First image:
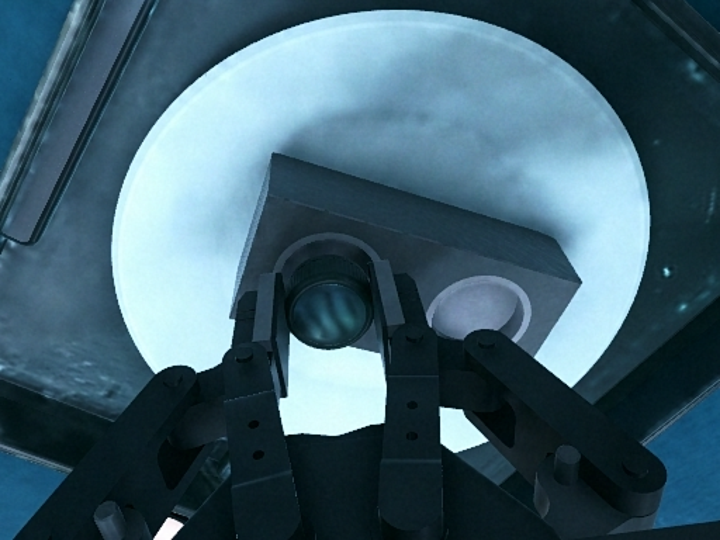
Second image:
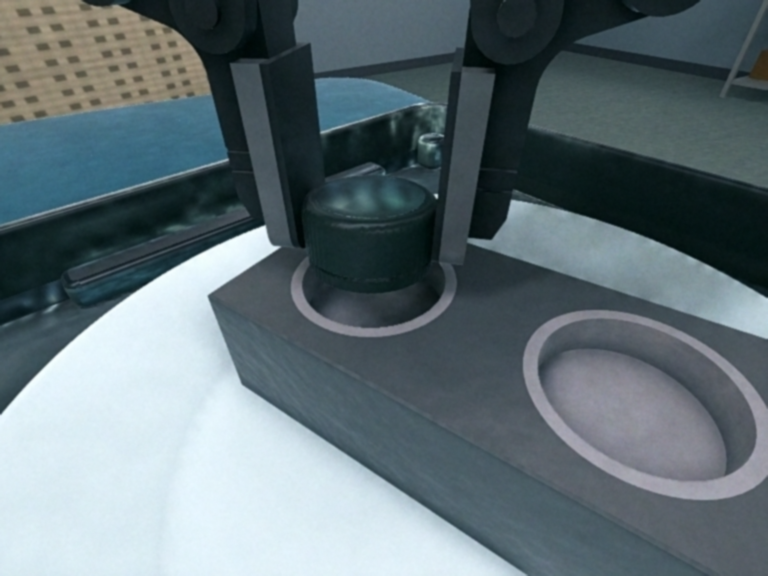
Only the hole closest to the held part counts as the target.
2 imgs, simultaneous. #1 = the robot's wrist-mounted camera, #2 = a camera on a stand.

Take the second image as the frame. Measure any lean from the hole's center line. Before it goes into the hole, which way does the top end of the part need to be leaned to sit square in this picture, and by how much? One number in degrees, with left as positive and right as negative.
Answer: 2°

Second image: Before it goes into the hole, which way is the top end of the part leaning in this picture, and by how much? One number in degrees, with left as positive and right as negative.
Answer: -2°

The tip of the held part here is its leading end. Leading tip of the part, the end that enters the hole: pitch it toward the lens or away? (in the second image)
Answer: Away

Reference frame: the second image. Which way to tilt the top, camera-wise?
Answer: Toward the camera.

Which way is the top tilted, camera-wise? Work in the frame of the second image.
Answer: Away from the camera.
